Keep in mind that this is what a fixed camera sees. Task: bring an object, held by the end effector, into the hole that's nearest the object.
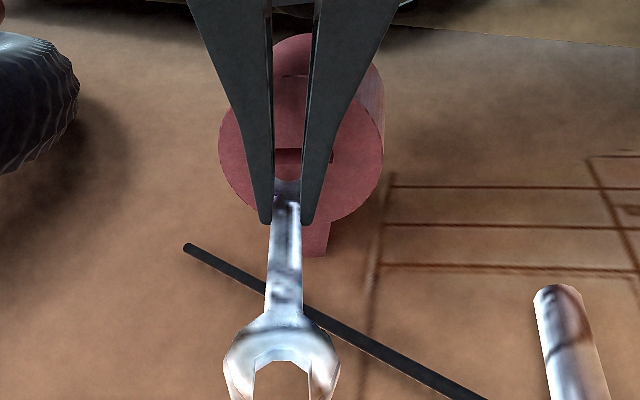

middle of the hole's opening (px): (299, 156)
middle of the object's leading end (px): (287, 167)
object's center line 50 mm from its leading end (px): (285, 240)
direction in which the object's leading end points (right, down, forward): [-0.04, -0.46, 0.89]
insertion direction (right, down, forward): [0.11, -0.50, 0.86]
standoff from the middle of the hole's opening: 2.1 mm
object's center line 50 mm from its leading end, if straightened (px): (260, 247)
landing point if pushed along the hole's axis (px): (288, 164)
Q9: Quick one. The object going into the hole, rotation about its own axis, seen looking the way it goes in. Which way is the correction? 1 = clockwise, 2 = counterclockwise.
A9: 2
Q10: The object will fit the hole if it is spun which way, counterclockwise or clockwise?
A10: counterclockwise
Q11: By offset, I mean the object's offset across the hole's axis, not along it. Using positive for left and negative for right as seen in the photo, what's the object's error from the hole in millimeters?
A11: +2.6 mm
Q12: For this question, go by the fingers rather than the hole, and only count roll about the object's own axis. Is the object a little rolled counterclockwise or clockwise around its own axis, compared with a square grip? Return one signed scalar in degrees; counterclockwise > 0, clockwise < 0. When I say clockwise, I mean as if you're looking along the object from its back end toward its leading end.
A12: -1
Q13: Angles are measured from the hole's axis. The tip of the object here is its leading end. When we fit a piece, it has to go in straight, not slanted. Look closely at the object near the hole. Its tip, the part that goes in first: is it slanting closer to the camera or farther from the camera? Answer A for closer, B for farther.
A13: B
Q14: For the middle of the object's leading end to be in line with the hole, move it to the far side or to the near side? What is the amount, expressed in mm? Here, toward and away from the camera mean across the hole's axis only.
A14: near side, 4.6 mm
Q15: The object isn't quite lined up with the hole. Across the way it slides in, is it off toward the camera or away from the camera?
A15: away
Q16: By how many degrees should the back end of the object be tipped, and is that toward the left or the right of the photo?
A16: 7°, toward the left.
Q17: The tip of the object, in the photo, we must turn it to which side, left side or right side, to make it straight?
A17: right
